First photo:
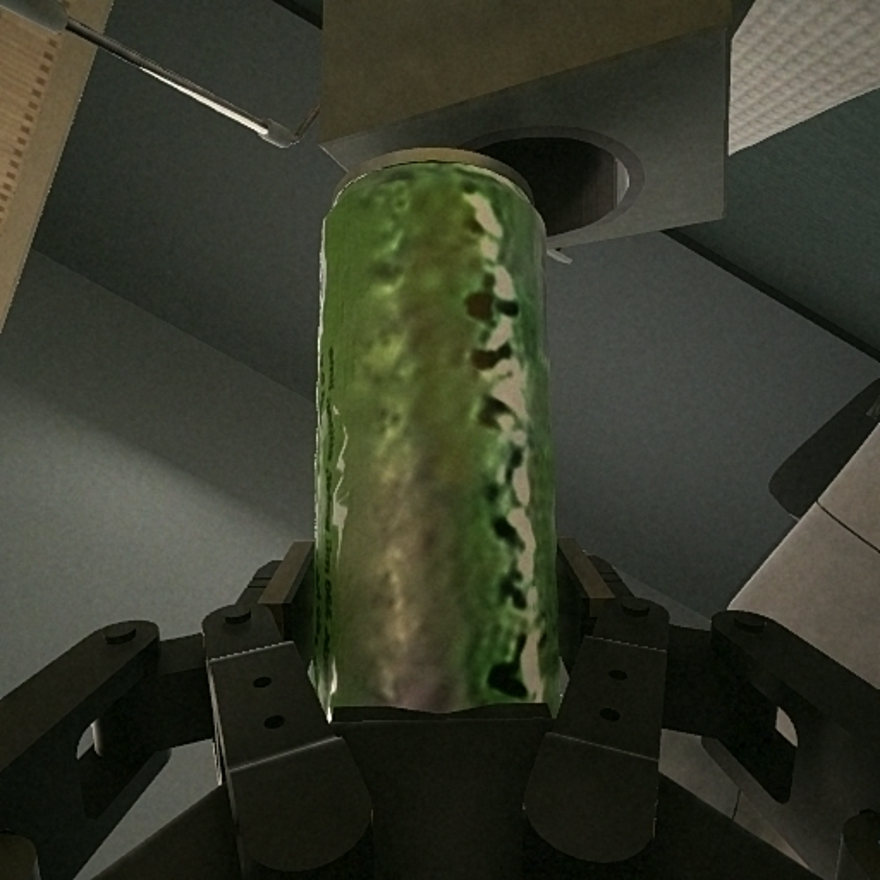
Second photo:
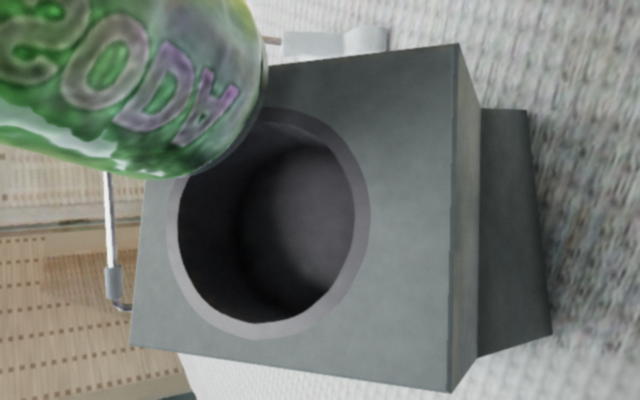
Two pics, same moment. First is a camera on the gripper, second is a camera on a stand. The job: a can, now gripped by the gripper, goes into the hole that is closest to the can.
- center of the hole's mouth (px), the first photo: (528, 196)
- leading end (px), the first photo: (433, 209)
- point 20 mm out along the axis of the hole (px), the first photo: (529, 258)
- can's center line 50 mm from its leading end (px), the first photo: (434, 397)
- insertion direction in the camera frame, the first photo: [0.01, -0.99, 0.12]
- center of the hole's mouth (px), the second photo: (258, 220)
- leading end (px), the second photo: (185, 86)
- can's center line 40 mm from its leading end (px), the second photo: (64, 16)
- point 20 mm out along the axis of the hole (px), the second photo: (218, 212)
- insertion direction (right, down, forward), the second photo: [0.39, 0.14, 0.91]
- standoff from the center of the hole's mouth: 18.1 mm
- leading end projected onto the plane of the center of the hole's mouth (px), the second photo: (222, 106)
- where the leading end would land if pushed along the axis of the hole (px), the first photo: (433, 144)

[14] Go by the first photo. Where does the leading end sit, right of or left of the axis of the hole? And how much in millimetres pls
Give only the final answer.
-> left, 26.9 mm

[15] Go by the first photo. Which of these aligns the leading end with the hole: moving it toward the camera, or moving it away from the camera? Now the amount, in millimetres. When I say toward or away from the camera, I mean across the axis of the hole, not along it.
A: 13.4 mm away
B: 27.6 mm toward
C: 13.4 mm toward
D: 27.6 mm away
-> D

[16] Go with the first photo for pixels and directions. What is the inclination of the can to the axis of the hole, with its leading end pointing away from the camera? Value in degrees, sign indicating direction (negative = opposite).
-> 1

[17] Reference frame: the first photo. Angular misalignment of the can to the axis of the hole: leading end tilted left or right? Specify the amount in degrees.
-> left, 1 degree
